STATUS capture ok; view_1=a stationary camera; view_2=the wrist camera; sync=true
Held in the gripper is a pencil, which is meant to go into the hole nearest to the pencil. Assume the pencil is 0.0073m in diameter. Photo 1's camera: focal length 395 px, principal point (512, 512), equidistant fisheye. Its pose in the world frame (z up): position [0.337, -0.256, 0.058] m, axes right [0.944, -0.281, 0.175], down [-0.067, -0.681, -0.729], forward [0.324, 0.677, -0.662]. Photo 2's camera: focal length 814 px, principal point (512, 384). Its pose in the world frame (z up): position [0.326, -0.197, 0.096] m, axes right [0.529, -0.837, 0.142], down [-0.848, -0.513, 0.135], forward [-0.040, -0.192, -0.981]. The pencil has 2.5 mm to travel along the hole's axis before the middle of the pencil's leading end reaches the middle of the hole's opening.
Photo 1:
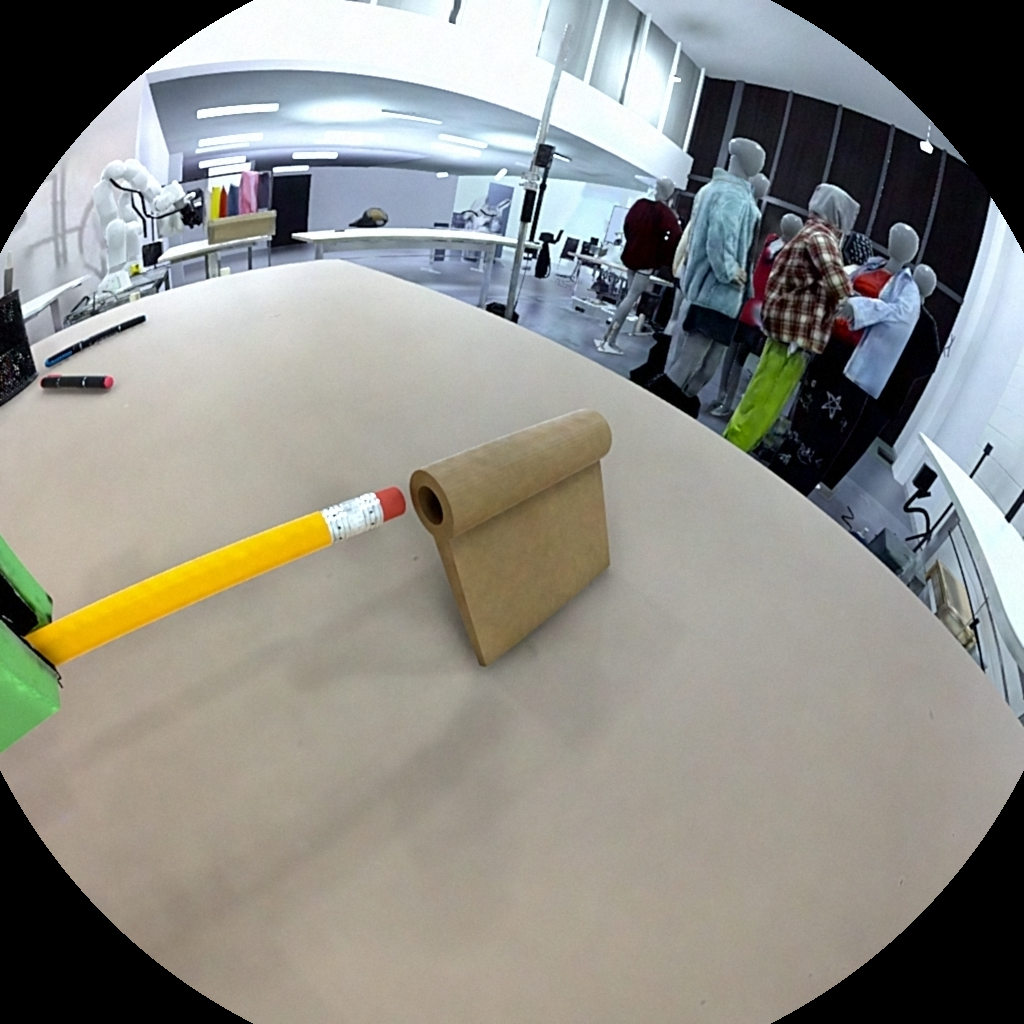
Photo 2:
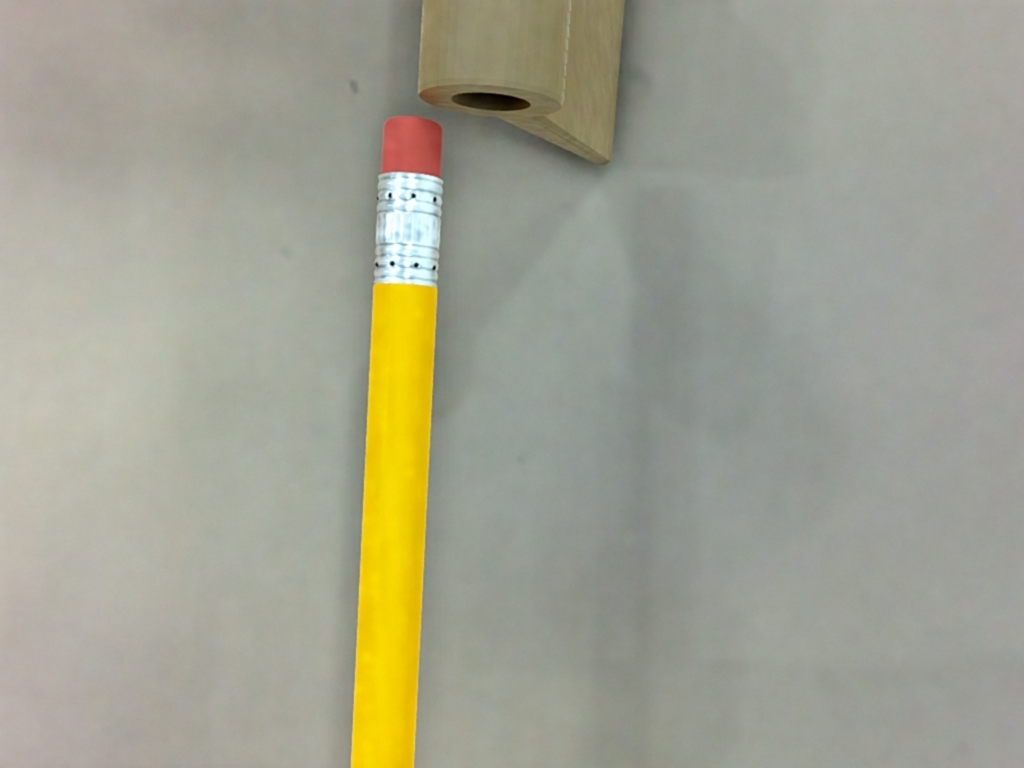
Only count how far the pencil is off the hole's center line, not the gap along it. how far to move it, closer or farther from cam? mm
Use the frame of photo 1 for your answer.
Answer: closer, 8.0 mm
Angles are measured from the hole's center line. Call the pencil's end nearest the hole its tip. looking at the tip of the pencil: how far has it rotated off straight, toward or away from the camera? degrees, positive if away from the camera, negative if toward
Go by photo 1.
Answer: +4°
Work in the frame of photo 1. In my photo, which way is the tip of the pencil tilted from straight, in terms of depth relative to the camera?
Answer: Away from the camera
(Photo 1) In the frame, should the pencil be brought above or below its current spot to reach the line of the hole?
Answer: Below
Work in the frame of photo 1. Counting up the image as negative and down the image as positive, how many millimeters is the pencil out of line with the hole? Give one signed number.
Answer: -3.8 mm
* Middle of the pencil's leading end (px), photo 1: (399, 500)
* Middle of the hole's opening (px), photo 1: (430, 505)
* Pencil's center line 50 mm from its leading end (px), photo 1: (179, 587)
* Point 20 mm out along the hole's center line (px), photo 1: (344, 546)
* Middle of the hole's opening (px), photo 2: (490, 102)
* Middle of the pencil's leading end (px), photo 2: (413, 123)
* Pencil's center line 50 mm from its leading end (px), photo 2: (392, 560)
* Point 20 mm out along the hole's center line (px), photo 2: (478, 284)
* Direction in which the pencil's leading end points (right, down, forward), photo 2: [0.05, -1.00, -0.04]
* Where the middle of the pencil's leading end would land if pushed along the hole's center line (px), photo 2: (414, 100)
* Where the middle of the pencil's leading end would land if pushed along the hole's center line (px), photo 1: (408, 496)
